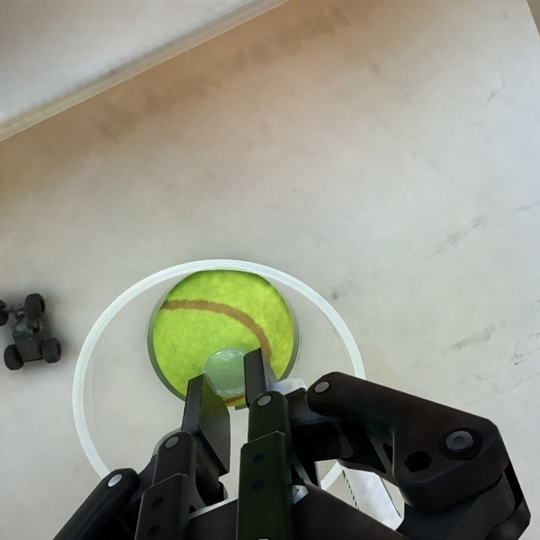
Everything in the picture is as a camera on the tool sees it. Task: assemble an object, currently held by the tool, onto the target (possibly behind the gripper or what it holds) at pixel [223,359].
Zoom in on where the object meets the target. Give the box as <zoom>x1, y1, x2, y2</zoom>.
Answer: <zoom>170, 310, 270, 410</zoom>
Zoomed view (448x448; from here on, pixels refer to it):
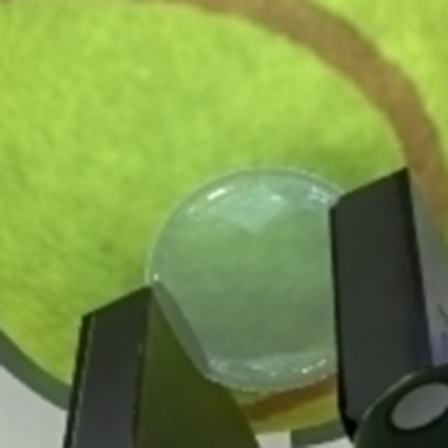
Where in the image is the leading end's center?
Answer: (267, 263)
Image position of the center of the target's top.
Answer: (239, 222)
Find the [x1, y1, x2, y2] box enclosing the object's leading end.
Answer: [153, 159, 380, 365]
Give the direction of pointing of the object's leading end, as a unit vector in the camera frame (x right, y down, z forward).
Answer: [-0.07, -0.28, 0.96]
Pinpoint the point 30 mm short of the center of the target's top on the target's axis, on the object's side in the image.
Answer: (233, 360)
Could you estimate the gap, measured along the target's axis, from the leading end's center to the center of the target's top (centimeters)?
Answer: 0.57
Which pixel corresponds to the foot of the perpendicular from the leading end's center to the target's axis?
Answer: (238, 245)
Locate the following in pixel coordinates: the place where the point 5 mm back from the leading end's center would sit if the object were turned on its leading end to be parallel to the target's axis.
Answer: (267, 285)
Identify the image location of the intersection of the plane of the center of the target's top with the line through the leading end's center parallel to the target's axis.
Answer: (267, 240)
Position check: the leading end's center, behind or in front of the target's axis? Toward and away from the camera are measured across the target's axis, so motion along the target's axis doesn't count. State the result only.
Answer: Behind
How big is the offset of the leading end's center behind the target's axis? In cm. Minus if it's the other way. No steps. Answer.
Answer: 0.17
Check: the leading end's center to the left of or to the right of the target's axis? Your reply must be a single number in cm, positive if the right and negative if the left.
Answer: 0.26
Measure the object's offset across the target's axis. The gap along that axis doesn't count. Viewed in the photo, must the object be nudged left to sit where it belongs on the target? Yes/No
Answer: Yes
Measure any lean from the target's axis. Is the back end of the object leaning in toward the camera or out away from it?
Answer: away
